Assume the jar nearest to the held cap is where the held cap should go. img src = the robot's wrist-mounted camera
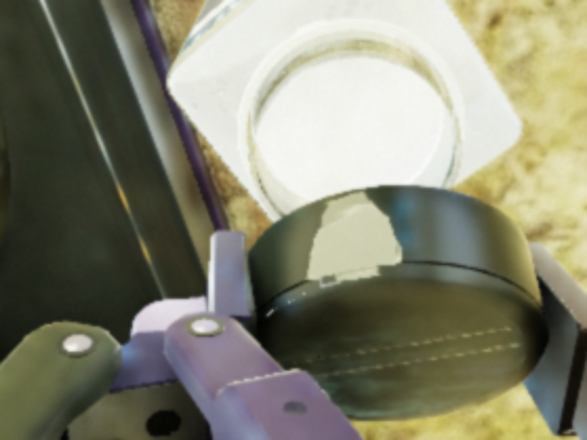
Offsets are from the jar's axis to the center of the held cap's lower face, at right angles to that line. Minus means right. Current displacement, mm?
-1.0 mm
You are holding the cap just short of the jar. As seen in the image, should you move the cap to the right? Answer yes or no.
No
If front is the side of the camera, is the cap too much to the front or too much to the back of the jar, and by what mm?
Too much to the back, 11.4 mm.
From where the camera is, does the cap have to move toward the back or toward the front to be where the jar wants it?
front
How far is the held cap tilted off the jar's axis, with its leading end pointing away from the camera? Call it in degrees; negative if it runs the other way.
-27.1
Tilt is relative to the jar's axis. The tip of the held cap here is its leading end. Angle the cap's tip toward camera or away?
away
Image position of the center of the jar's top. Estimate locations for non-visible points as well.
(354, 156)
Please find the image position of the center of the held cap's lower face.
(383, 273)
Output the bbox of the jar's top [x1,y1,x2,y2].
[248, 50, 463, 251]
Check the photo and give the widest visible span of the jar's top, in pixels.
216 px
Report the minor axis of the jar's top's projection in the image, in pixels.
198 px
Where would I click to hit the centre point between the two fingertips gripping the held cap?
(371, 273)
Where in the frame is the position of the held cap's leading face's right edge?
(529, 255)
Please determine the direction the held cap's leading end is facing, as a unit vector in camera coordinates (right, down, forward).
[0.02, -0.80, 0.61]
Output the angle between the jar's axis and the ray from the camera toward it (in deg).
21.1°
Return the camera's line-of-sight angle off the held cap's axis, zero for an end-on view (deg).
56.5°
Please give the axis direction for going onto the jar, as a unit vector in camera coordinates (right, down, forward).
[0.06, -0.43, 0.90]
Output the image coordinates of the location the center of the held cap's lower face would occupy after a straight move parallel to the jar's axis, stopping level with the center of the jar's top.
(368, 200)
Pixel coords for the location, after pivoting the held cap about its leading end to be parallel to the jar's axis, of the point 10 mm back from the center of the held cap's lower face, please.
(388, 299)
